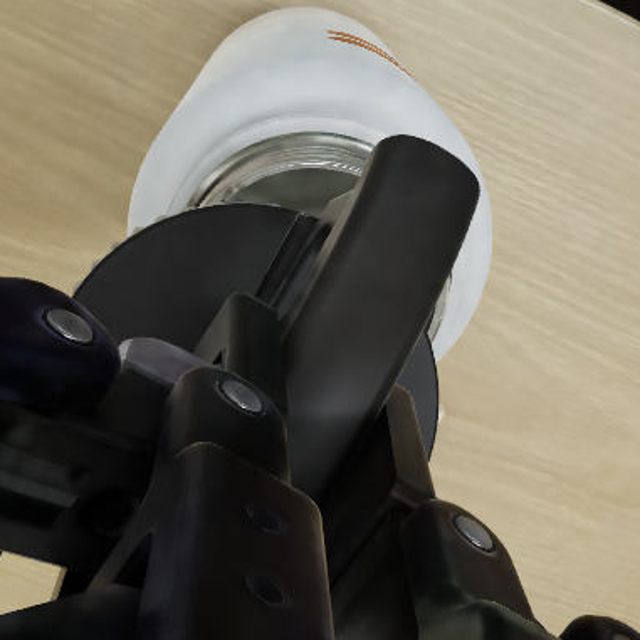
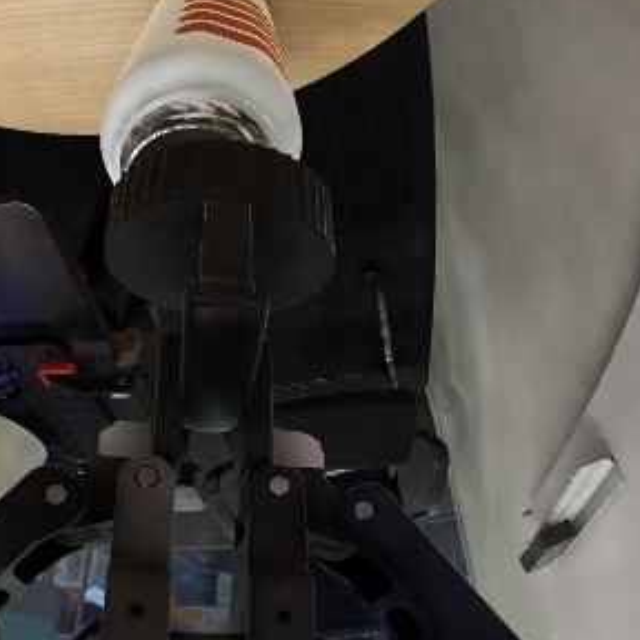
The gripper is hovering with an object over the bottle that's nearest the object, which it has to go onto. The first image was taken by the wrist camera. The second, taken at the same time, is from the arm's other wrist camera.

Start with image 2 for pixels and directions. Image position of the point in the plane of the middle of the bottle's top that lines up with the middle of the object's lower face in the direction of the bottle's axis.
[222, 160]
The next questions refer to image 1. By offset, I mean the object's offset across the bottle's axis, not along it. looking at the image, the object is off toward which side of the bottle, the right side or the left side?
the left side
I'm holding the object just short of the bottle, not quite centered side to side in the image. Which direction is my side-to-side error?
Leftward.
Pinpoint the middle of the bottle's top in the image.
[312, 292]
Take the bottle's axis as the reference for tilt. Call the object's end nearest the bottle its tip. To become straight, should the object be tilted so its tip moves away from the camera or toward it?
It should be tilted so its tip moves toward the camera.
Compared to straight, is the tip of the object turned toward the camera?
No
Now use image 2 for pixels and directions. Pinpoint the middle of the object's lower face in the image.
[221, 213]
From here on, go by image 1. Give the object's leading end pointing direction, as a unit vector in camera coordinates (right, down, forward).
[-0.16, -0.05, 0.99]
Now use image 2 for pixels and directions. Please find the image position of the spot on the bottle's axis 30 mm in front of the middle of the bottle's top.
[190, 241]
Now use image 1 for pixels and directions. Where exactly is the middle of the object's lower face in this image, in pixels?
[233, 386]
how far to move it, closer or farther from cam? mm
closer, 8.2 mm
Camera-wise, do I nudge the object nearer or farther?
nearer
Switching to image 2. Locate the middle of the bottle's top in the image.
[195, 191]
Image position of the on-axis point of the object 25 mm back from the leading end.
[217, 282]
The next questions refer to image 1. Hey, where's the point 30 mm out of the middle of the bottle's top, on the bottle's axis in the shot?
[315, 343]
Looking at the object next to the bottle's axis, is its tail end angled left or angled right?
Right
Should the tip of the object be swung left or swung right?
It should be swung right.
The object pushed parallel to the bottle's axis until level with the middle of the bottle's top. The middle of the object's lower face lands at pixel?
[240, 326]
